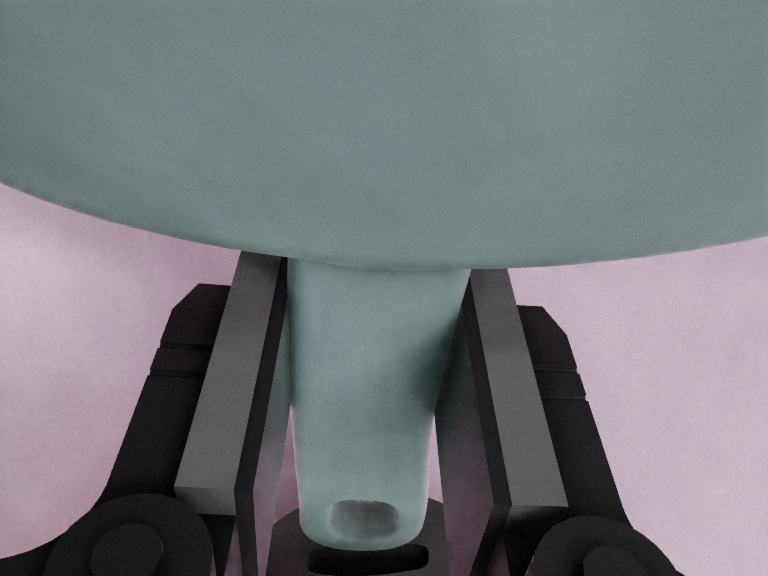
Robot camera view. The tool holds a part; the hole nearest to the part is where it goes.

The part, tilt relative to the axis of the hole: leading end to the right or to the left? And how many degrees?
Left, 1 deg
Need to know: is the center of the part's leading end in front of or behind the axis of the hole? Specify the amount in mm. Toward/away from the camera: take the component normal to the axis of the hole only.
In front, 0.4 mm
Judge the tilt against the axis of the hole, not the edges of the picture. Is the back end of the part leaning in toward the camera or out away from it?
toward
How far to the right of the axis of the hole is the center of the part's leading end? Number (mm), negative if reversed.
-0.6
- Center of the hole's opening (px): (367, 559)
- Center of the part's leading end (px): (363, 532)
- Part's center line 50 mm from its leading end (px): (363, 386)
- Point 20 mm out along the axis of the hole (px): (362, 468)
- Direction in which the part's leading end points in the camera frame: [-0.02, 0.67, 0.74]
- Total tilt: 32 deg
